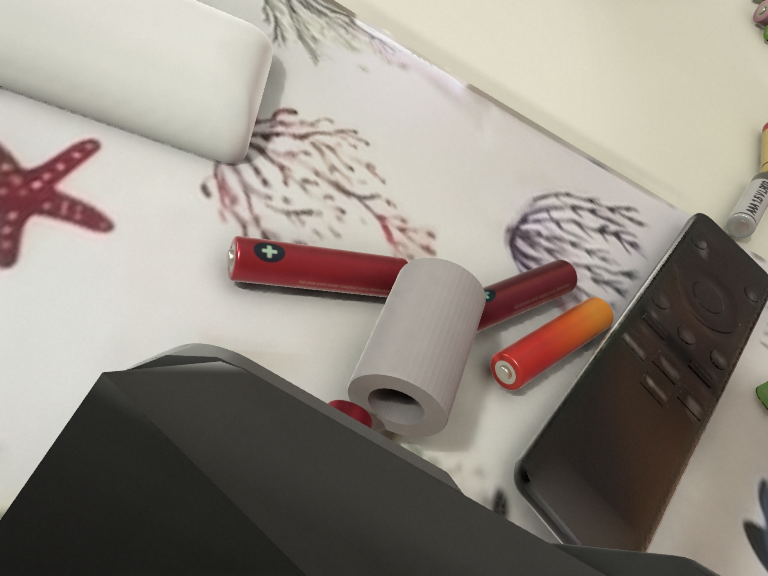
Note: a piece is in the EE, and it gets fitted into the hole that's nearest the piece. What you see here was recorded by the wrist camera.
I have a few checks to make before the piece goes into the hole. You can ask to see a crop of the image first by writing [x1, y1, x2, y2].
[230, 270, 490, 530]
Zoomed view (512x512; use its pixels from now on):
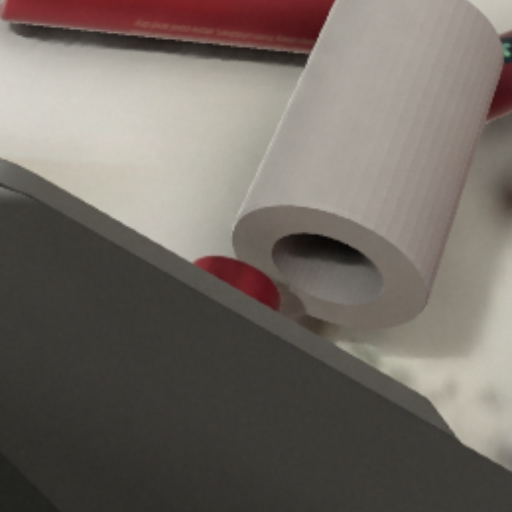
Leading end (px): x=240, y=273
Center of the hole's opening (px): x=327, y=269
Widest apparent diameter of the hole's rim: 119 px
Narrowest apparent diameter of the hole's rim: 61 px
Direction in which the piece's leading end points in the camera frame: [0.32, -0.71, 0.62]
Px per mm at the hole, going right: 10.2
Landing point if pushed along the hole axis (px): x=248, y=255
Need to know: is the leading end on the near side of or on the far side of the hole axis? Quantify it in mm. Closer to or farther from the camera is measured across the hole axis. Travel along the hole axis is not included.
4 mm to the far side
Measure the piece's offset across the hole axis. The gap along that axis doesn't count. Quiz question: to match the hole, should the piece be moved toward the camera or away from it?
Toward it
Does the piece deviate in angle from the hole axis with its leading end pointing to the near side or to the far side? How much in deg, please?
1° to the near side
